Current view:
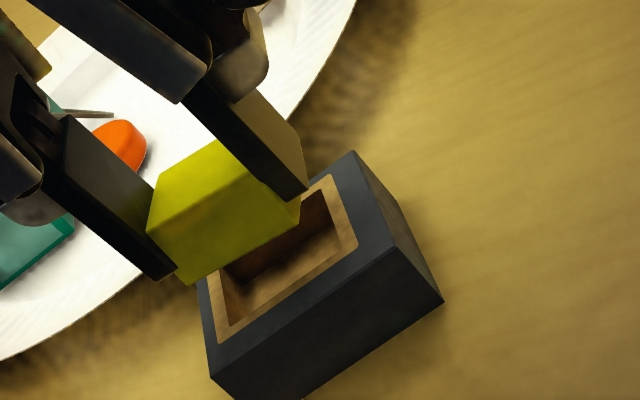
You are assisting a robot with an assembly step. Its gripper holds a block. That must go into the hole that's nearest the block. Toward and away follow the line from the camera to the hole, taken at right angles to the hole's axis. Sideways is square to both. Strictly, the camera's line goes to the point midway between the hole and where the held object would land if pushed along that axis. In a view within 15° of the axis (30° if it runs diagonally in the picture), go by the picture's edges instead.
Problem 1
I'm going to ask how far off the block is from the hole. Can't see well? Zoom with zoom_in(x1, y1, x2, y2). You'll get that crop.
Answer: zoom_in(150, 110, 430, 390)
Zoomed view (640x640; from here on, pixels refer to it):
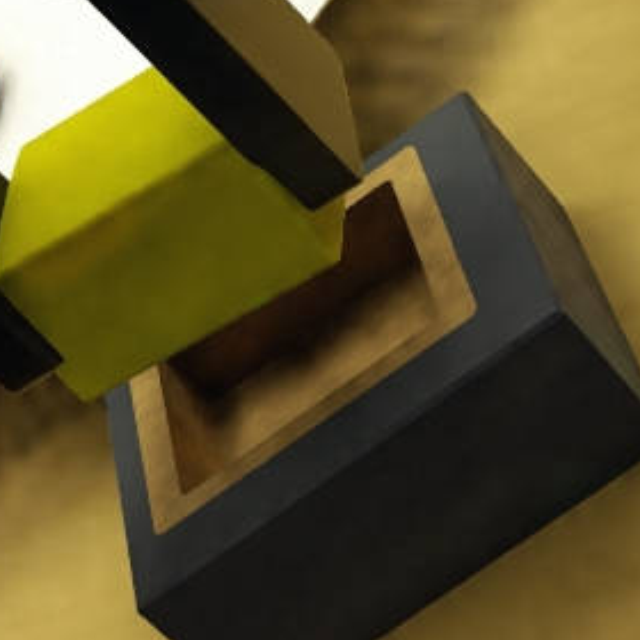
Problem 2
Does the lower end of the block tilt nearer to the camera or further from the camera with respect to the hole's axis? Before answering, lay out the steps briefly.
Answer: If it were straight, the block would be seen about 61° from end-on
It's seen about 66° from end-on
Its top leans 66 - 61 = 5° further from the camera, so its lower end points nearer to the camera
Answer: Nearer
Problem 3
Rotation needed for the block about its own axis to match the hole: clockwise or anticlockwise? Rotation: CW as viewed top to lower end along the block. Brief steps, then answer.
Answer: Across its lower end, its midline runs from [103, 330] to [350, 188]
Matched to the hole, that would run from [101, 347] to [349, 172]
So it's rolled about 12° clockwise
Answer: Anticlockwise
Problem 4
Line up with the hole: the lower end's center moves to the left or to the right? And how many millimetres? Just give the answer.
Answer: 0.3 mm left
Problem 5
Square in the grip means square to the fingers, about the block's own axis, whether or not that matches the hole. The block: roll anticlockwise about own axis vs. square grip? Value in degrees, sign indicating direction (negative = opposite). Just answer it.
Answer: -5
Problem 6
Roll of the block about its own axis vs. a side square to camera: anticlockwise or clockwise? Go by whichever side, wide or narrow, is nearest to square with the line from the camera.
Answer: Clockwise
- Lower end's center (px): [224, 261]
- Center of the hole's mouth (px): [289, 332]
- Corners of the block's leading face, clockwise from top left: [119, 259], [357, 120], [343, 263], [85, 408]
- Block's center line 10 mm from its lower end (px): [163, 192]
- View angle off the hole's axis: 58°
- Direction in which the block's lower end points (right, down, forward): [0.58, 0.70, 0.43]
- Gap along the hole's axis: 11.2 mm
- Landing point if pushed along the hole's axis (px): [289, 328]
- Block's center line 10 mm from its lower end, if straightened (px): [163, 197]
